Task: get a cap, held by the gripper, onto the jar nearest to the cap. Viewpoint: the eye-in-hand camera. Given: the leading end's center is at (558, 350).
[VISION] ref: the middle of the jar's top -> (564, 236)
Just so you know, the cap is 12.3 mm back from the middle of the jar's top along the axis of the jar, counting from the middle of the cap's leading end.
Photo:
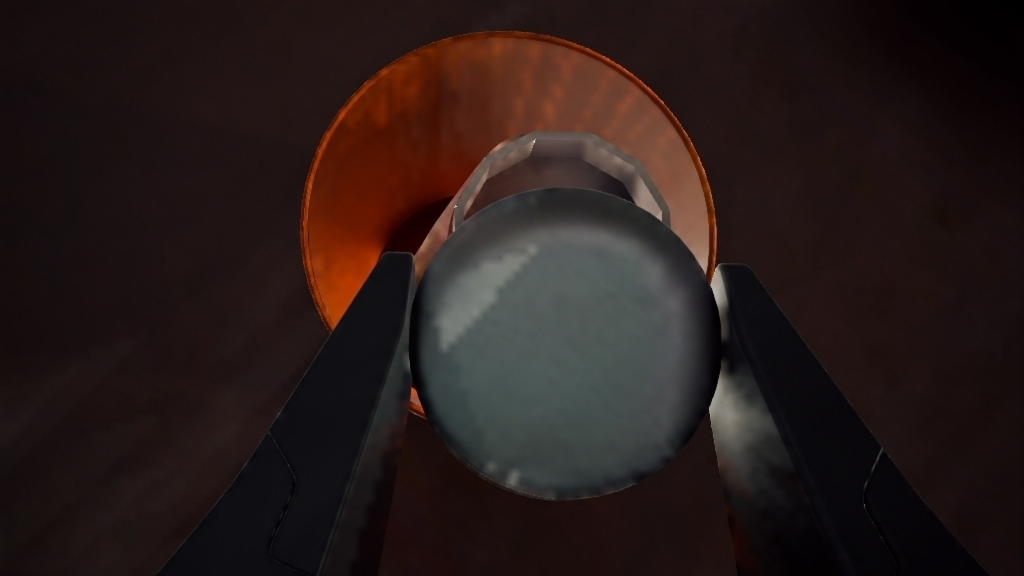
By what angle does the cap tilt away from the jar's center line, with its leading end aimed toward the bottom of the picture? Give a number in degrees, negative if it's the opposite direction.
1
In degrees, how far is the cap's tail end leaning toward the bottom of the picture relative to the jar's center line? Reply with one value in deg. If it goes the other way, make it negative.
-1
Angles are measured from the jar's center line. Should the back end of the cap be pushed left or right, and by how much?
Right, 4°
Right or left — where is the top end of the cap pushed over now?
It is pushed over to the left.
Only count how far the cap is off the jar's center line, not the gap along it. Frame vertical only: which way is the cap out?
Toward the bottom
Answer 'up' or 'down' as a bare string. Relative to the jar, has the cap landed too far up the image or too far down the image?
down
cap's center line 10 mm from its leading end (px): (564, 339)
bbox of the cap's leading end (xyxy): [411, 209, 704, 500]
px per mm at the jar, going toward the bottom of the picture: 6.1
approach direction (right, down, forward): [-0.10, 0.18, 0.98]
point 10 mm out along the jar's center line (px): (574, 220)
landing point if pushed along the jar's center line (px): (546, 359)
